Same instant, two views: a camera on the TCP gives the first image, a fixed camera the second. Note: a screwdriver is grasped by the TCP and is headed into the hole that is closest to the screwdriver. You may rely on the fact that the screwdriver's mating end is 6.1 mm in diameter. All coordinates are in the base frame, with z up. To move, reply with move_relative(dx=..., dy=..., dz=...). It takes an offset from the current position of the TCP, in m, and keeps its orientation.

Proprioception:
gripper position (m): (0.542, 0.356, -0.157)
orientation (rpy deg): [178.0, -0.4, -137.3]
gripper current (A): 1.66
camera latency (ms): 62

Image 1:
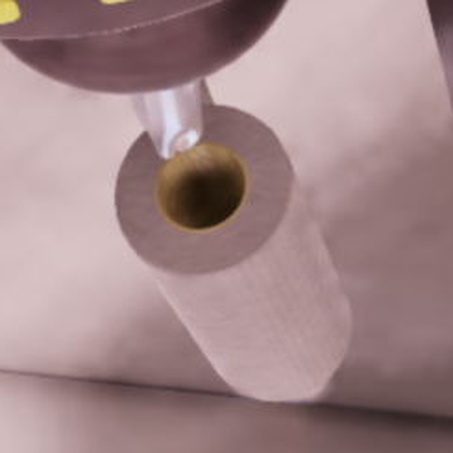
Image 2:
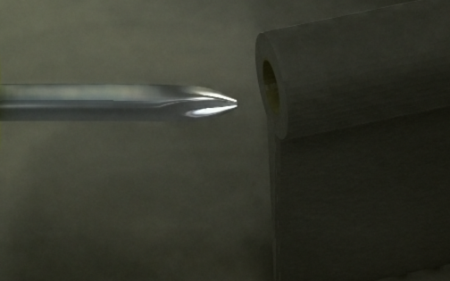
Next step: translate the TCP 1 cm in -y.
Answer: move_relative(dx=0.000, dy=-0.010, dz=0.000)
